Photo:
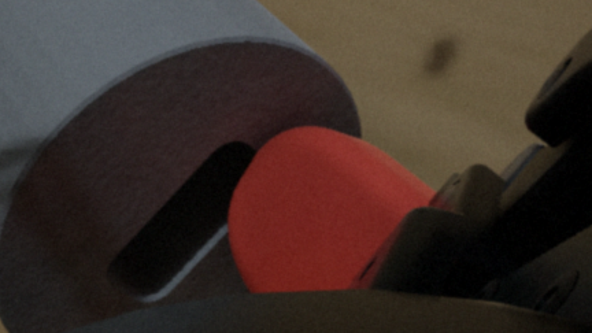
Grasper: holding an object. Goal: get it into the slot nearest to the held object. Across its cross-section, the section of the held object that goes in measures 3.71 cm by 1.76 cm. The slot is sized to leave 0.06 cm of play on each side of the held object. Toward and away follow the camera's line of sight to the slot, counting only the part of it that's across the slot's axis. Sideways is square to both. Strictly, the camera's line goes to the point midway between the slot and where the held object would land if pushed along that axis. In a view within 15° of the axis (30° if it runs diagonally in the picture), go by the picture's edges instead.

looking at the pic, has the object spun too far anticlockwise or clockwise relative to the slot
anticlockwise

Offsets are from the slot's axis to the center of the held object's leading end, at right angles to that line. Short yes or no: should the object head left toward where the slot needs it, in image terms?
Yes
